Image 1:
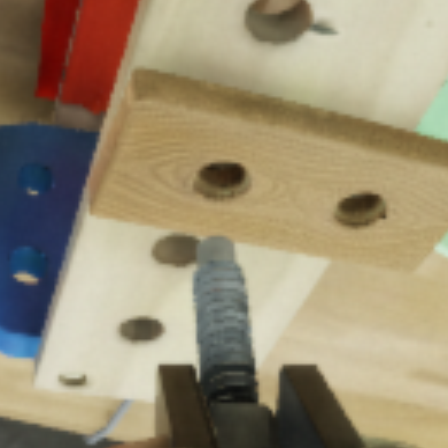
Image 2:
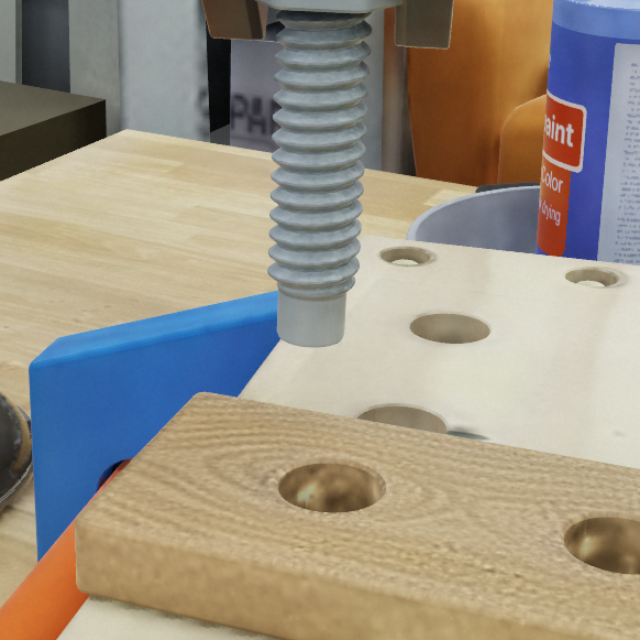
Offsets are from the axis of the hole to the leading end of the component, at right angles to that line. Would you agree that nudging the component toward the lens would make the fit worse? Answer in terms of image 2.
No

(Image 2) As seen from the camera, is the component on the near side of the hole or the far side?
far

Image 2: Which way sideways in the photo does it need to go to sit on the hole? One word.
right

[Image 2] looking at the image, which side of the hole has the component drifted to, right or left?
left
